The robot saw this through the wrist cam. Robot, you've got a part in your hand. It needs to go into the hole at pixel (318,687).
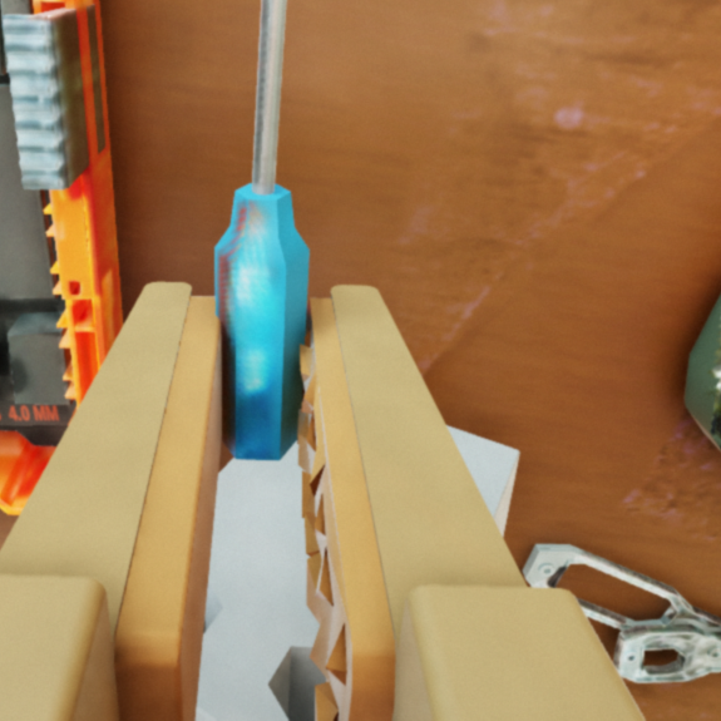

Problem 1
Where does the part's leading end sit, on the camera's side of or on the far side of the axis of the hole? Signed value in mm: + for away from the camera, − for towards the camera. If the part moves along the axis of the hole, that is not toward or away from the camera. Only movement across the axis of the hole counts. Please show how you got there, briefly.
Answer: Leading end at [258, 441], hole at [318, 687]
Gap along the axis ≈ 39.8 mm
Pushed straight in, it lands at [254, 719]
Its miss has a component of 38.6 px towards the camera
Scale that way ≈ 8.49 px/mm
Offset = 38.6 / 8.49 = 4.5 mm
Answer: -4.5
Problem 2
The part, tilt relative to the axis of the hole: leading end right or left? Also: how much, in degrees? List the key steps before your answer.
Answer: Leading end at [258, 441]
30 mm back along its center line: [264, 127]
If it were straight, that would be at [263, 125]
The difference has a component of 1.4 px right
At about 13.03 px/mm, that's 1.4 / 13.03 = 0.1 mm
Its rear end leans asin(0.1 / 30) = 0° that way
Answer: 0°
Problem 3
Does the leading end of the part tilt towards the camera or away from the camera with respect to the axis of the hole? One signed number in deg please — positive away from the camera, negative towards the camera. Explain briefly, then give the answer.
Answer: If it were straight, the part would be seen about 51° from end-on
It's seen about 50° from end-on
Its rear end leans 51 - 50 = 1° towards the camera, so its leading end points away from the camera
Answer: 1
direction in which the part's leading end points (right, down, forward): [-0.01, 0.92, 0.40]
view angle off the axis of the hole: 35°
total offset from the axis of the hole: 8.7 mm
